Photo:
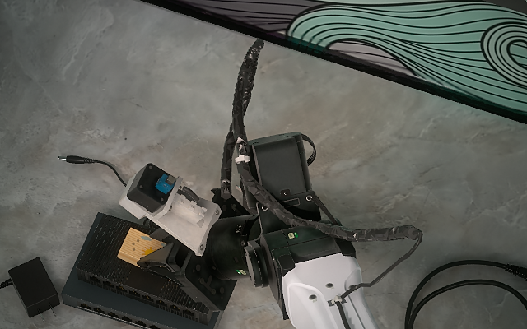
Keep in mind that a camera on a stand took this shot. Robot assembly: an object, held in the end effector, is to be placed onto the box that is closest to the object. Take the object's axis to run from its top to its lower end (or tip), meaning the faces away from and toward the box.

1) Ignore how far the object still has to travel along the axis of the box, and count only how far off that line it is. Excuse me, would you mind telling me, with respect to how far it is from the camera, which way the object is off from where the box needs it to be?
Too far from the camera

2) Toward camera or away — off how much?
2.3 mm away from the camera.

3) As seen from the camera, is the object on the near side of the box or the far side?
far

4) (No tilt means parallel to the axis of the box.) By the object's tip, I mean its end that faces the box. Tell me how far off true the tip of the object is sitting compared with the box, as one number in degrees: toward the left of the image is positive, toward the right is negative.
12°

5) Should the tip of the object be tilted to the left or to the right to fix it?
The tip should be tilted to the right.

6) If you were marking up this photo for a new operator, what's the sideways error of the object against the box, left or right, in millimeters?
Left, 4.3 mm

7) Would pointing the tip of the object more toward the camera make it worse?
No
